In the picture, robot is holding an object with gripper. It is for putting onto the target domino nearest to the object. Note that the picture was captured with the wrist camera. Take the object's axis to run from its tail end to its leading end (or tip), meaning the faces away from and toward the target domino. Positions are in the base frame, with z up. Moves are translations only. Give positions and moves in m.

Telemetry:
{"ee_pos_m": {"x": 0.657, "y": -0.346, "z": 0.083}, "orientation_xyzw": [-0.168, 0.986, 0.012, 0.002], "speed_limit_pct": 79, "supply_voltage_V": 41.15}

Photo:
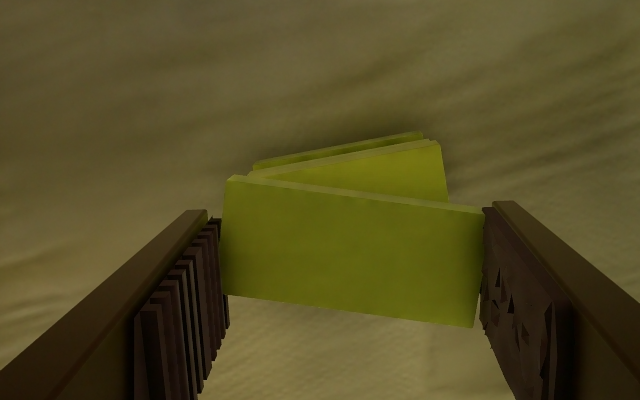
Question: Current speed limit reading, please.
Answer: 79%
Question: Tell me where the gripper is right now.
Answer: {"x": 0.657, "y": -0.346, "z": 0.083}
